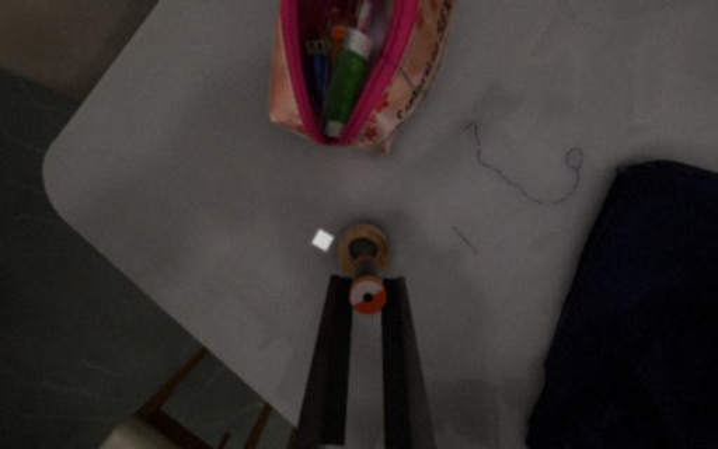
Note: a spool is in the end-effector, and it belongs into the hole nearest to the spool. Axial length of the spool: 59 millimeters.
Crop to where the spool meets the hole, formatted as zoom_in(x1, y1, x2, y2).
zoom_in(280, 220, 430, 370)
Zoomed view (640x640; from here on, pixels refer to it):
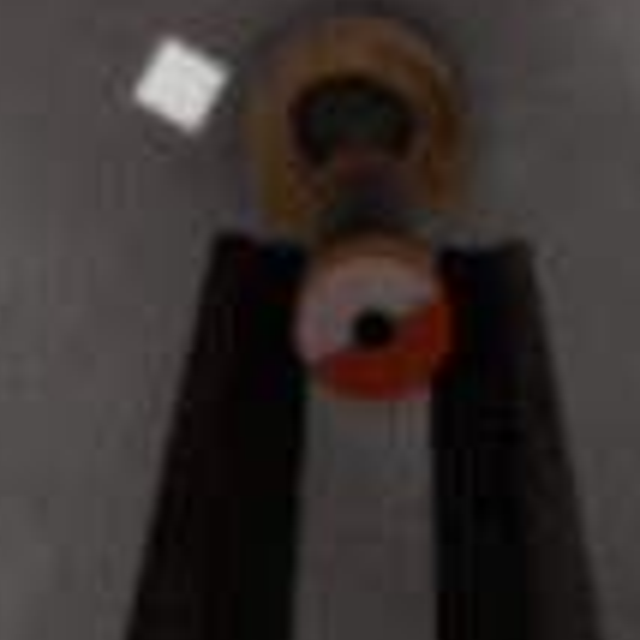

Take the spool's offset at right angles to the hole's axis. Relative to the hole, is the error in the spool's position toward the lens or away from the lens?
Away from the lens

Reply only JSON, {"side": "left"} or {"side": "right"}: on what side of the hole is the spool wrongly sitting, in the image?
{"side": "right"}

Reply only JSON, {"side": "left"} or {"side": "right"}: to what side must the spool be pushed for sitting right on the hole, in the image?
{"side": "left"}

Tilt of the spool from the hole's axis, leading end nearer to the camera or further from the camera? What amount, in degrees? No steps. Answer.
6 deg further

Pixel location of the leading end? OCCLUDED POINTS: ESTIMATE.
(363, 199)

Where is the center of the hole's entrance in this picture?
(351, 142)

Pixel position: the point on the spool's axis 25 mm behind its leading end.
(366, 242)

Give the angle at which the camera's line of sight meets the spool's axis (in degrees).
14

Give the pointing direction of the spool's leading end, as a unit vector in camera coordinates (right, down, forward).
[0.01, -0.07, 1.00]

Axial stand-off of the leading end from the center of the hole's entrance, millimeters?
Unclear from this far: probably 13 to 33 mm. A closer look would settle it.

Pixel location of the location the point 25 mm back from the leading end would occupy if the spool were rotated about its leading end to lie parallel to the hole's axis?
(362, 258)

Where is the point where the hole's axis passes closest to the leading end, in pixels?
(348, 187)

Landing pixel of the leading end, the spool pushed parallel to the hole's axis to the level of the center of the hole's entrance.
(364, 152)
